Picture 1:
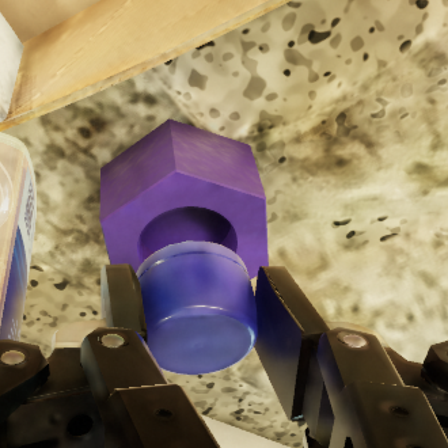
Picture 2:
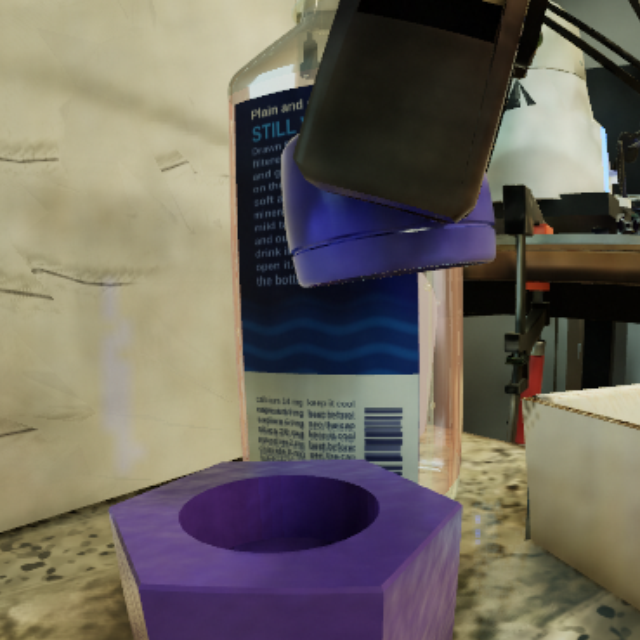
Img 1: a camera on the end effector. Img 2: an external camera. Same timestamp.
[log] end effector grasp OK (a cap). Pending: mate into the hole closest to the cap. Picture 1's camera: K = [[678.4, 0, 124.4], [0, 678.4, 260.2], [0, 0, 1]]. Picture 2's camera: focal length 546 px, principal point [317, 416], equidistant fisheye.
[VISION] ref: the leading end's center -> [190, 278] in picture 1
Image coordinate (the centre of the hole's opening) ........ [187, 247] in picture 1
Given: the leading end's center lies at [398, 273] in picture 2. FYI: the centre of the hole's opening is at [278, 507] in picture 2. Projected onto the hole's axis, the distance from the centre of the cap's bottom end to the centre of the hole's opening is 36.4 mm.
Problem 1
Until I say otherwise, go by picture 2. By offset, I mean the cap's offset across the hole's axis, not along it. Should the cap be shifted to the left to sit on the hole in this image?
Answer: Yes
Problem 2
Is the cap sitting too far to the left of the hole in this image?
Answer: No
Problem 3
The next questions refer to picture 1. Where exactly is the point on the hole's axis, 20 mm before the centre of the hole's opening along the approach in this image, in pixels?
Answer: [192, 289]
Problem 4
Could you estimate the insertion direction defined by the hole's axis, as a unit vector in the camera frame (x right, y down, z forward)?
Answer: [-0.02, -0.65, 0.76]
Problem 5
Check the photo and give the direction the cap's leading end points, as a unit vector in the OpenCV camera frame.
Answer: [-0.04, -0.74, 0.68]
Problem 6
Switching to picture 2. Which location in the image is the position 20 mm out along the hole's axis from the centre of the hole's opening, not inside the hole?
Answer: [271, 385]
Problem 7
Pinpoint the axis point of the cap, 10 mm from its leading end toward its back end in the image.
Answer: [387, 208]
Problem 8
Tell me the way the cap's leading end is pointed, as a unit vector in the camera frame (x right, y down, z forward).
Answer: [0.16, 0.97, 0.21]
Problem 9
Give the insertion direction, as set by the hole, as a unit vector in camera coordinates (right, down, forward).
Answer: [0.03, 0.98, 0.22]
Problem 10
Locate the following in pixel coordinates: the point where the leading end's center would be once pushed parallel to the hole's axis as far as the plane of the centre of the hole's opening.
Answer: [399, 504]
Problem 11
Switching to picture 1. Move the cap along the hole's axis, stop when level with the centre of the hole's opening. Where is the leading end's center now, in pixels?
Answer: [179, 198]
